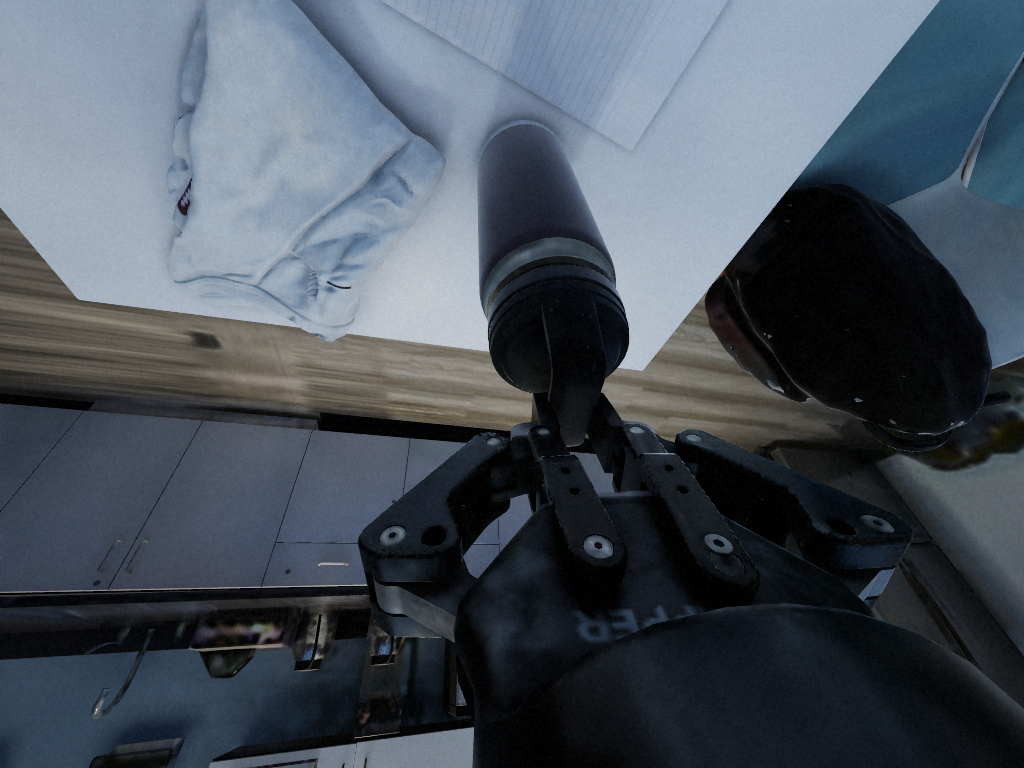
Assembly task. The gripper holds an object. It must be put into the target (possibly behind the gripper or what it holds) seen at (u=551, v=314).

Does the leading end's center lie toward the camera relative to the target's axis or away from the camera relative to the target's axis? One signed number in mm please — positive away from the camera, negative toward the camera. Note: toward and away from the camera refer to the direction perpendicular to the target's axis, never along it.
-1

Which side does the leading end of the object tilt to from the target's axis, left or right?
Right

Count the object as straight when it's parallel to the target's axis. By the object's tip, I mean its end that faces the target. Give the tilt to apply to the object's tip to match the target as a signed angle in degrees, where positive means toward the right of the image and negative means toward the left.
-1.6°

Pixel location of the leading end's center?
(552, 314)

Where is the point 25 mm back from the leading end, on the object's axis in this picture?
(557, 344)

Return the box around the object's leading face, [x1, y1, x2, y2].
[494, 262, 612, 354]

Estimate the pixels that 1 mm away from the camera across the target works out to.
1.3

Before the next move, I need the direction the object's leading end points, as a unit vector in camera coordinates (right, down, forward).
[-0.04, -0.78, 0.63]

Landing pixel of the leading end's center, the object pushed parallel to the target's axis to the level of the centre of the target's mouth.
(552, 312)
